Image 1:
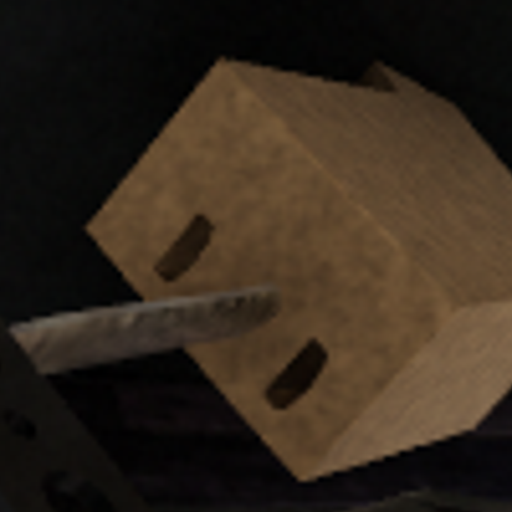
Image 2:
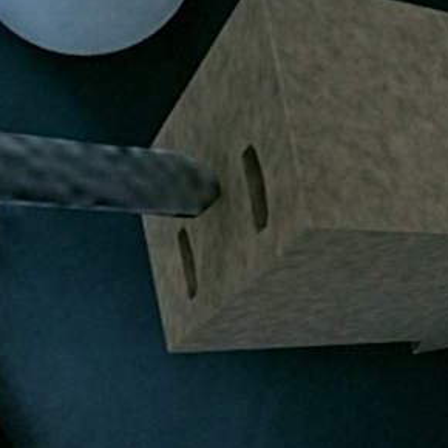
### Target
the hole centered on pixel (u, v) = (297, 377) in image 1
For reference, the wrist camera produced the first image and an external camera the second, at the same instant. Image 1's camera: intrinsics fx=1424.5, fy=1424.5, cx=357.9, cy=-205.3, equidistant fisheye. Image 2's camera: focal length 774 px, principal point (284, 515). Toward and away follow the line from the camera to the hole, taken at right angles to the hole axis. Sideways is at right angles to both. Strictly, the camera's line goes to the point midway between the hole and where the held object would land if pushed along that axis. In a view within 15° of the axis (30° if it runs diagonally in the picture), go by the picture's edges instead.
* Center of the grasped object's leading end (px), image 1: (272, 309)
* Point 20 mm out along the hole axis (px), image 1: (219, 390)
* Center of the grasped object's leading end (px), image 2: (217, 186)
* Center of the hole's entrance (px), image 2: (256, 187)
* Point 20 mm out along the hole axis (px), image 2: (119, 177)
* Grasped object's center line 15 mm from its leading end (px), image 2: (123, 176)
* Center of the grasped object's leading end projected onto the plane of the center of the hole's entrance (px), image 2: (223, 187)
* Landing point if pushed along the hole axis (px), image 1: (276, 309)
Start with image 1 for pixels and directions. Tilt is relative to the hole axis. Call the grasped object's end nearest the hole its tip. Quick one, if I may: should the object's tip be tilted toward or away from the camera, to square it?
Toward
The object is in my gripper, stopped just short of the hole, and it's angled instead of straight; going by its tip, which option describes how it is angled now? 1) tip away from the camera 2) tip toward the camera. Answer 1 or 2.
1
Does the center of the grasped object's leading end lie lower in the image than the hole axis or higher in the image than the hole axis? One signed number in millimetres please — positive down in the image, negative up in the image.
-10
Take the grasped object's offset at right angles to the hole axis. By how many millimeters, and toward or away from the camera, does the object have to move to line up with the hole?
2 mm toward the camera.
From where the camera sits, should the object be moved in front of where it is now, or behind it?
in front
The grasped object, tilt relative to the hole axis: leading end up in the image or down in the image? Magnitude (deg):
Up, 3.4°
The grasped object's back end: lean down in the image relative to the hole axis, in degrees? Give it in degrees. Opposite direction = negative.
3.4
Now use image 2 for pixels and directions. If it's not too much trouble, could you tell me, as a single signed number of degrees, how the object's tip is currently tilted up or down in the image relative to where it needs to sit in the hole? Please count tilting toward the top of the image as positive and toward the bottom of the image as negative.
-1.7°
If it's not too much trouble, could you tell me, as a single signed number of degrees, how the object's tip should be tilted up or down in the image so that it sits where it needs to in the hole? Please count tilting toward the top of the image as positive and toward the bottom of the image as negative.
+1.7°
